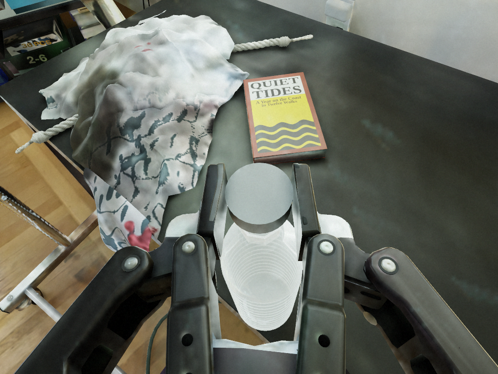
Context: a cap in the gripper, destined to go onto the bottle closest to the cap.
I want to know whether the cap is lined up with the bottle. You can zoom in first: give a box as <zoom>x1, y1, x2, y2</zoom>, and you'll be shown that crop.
<zoom>200, 150, 330, 280</zoom>
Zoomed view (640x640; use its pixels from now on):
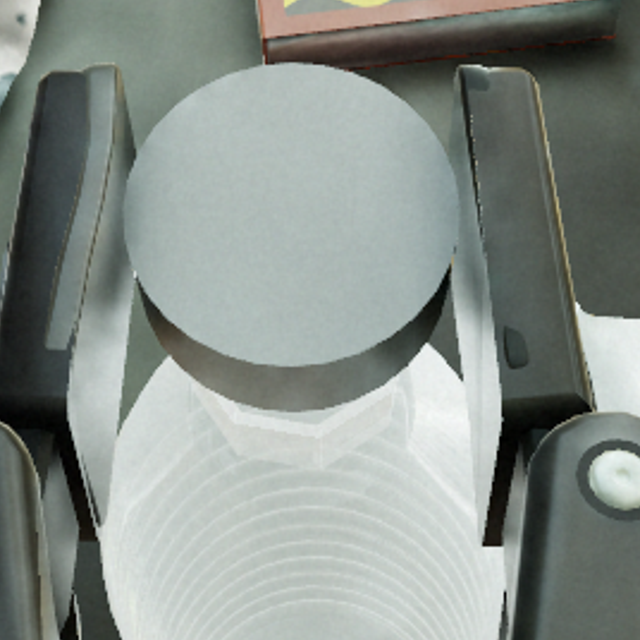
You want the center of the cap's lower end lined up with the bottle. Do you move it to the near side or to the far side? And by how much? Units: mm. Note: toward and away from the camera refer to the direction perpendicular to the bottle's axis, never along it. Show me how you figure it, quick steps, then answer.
Bottom at (292, 262), bottle at (296, 336)
Gap along the axis ≈ 25.7 mm
Pushed straight on, it lands at (299, 382)
Its miss has a component of 45.7 px to the near side
Scale that way ≈ 8.13 px/mm
Offset = 45.7 / 8.13 = 5.6 mm
Answer: 5.6 mm to the far side
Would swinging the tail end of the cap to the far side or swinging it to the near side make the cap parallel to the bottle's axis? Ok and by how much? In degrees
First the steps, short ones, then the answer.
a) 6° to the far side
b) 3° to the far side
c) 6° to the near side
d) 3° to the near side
Bottom at (292, 262)
10 mm back along its center line: (290, 216)
If it were straight, that would be at (289, 205)
The difference has a component of 10.7 px to the near side
At about 9.46 px/mm, that's 10.7 / 9.46 = 1.1 mm
Its tail end leans asin(1.1 / 10) = 6° that way, so its bottom points to the far side
Answer: a
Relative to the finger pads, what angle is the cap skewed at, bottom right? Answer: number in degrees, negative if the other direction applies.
0
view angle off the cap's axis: 24°
